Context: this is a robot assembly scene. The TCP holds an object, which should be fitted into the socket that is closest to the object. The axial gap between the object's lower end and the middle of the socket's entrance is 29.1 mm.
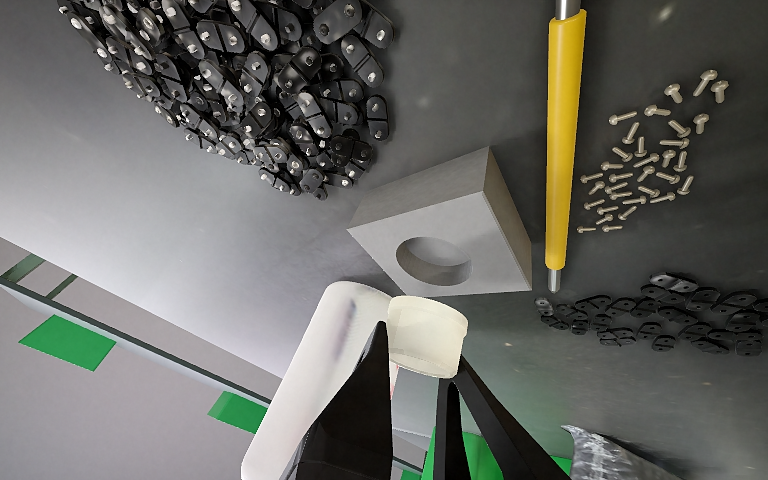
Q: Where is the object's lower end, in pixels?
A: (428, 312)

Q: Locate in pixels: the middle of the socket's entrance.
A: (432, 263)

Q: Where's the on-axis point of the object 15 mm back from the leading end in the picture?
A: (421, 342)

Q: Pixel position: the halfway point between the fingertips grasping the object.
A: (414, 343)

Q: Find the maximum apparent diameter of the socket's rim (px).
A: 79 px

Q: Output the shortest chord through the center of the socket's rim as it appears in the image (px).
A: 46 px

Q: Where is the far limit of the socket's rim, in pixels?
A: (428, 283)

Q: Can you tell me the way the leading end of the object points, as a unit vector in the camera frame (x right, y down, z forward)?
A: [0.28, -0.81, 0.52]

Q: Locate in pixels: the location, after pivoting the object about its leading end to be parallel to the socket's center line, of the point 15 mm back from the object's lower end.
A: (421, 341)

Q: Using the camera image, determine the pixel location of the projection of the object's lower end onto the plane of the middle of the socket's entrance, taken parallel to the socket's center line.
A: (438, 267)

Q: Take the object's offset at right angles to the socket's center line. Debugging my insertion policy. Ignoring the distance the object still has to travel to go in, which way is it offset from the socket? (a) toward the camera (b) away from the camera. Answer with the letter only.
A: b

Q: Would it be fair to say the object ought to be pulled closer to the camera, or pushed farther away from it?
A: pulled

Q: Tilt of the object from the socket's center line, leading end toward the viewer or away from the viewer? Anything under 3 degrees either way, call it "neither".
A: Toward

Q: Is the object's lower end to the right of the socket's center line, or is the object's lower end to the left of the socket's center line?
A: Right

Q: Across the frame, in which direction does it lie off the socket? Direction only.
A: right

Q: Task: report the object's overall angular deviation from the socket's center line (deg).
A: 6.6 degrees
